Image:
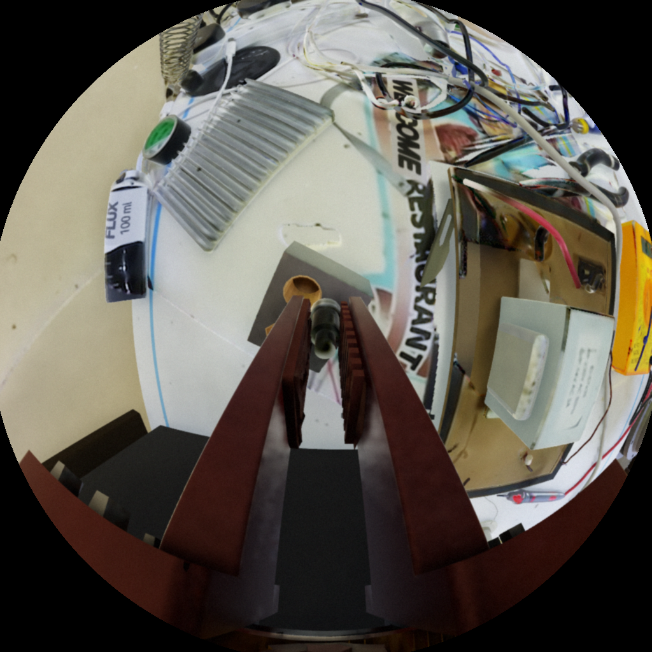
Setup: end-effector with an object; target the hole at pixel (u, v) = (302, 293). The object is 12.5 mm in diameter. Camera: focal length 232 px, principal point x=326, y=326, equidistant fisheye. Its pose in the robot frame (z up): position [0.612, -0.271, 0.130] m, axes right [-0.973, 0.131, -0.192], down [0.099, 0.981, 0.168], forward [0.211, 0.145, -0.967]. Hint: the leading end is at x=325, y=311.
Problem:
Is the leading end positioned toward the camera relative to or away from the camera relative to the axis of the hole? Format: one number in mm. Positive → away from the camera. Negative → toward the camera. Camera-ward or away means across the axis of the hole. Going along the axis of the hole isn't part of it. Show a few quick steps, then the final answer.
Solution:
Leading end at x=325, y=311, hole at x=302, y=293
Gap along the axis ≈ 2.6 mm
Pushed straight in, it lands at x=326, y=308
Its miss has a component of 7.9 px away from the camera
Scale that way ≈ 2.11 px/mm
Offset = 7.9 / 2.11 = 3.7 mm
So: 3.7

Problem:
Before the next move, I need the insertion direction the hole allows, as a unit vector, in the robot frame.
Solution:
[0.05, -0.40, -0.92]

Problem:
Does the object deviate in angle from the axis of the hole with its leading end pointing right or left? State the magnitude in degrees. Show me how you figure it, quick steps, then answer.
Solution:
Leading end at x=325, y=311
20 mm back along its center line: x=325, y=337
If it were straight, that would be at x=321, y=339
The difference has a component of 2.9 px right
At about 2.92 px/mm, that's 2.9 / 2.92 = 1.0 mm
Its rear end leans asin(1.0 / 20) = 3° that way, so its leading end points left
So: Left, 3°

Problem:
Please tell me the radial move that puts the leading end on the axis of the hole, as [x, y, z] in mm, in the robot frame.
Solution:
[8.6, -7.4, 3.7]

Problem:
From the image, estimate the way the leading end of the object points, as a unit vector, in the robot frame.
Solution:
[0.13, -0.36, -0.93]

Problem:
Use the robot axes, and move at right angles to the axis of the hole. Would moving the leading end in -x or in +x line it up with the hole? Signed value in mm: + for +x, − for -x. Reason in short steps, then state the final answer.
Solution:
Move right ≈ -11.4 mm, along [-0.90, 0.38, -0.22]
Move away from the camera ≈ -3.7 mm, along [0.44, 0.83, -0.34]
x: -11.4 × -0.9 + -3.7 × 0.44 = 8.6 mm
So: 8.6

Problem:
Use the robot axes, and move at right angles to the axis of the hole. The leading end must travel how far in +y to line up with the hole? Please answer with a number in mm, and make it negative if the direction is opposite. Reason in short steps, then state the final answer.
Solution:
Move right ≈ -11.4 mm, along [-0.90, 0.38, -0.22]
Move away from the camera ≈ -3.7 mm, along [0.44, 0.83, -0.34]
y: -11.4 × 0.38 + -3.7 × 0.83 = -7.4 mm
So: -7.4

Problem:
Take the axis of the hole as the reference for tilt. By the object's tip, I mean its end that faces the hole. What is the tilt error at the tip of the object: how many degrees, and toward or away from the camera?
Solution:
4° away from the camera

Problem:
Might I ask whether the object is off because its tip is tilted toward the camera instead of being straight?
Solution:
No

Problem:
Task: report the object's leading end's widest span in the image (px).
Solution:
30 px

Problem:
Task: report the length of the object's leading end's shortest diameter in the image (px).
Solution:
27 px

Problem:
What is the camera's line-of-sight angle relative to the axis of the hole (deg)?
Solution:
27°

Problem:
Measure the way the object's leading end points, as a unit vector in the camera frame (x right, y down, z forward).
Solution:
[0.01, -0.49, 0.87]

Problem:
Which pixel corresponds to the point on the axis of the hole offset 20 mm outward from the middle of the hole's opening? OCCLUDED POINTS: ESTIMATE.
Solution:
x=292, y=318
